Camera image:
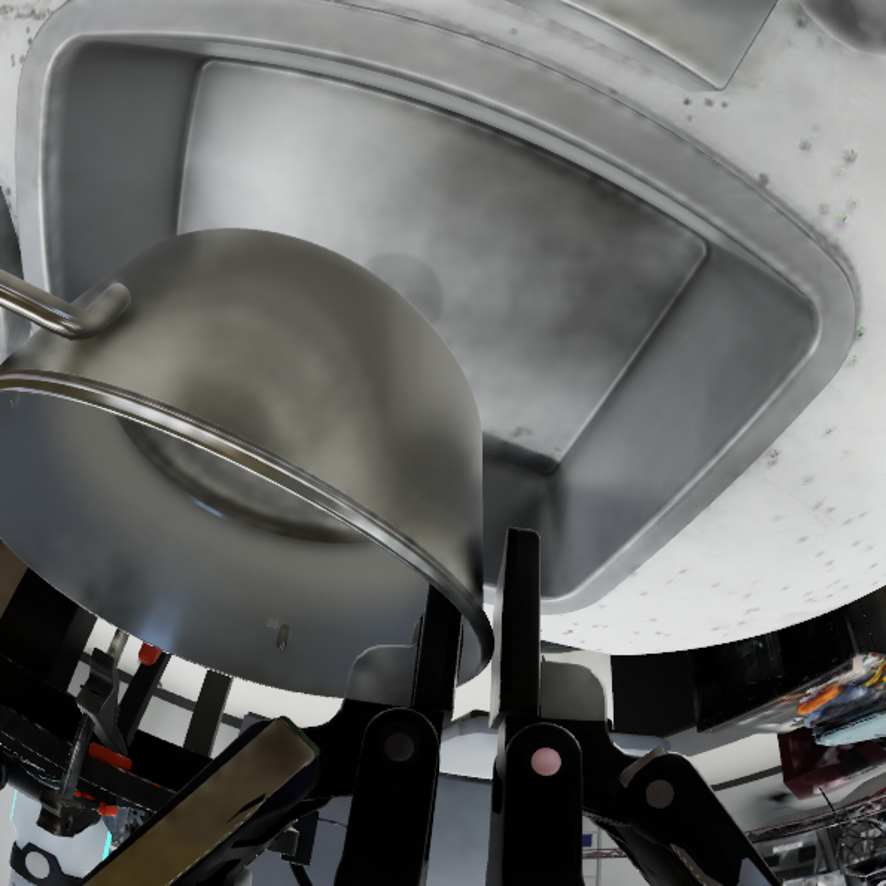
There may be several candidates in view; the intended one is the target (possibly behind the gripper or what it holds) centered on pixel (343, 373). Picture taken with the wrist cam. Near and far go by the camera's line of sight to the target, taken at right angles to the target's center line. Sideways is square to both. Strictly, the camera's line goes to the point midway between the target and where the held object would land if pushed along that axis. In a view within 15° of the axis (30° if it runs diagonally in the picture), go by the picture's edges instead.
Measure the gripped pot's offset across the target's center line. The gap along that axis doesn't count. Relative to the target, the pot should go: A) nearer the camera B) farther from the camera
A
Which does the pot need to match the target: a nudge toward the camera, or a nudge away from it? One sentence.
It needs a nudge toward the camera.
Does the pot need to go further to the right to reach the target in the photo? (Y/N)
Y
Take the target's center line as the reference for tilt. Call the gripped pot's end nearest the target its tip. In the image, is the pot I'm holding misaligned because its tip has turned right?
No
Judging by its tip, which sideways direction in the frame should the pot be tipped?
Right
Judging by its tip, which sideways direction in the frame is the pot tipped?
Left
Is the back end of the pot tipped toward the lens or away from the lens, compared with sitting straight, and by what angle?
Away from the lens, 4°
